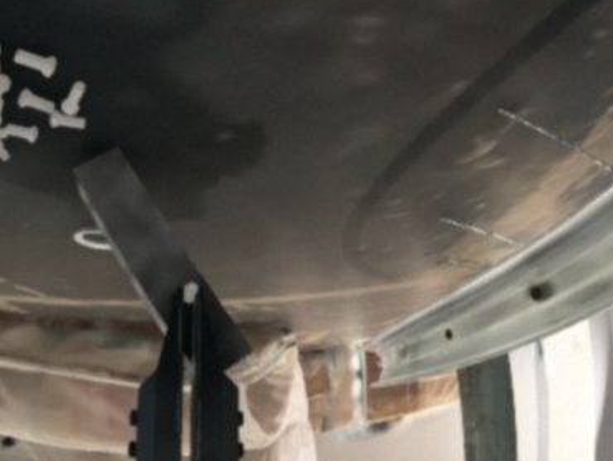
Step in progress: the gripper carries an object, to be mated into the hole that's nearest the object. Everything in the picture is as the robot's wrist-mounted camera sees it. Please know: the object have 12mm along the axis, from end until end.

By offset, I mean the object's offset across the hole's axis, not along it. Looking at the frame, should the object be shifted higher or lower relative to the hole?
Lower
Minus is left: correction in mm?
-2.5 mm
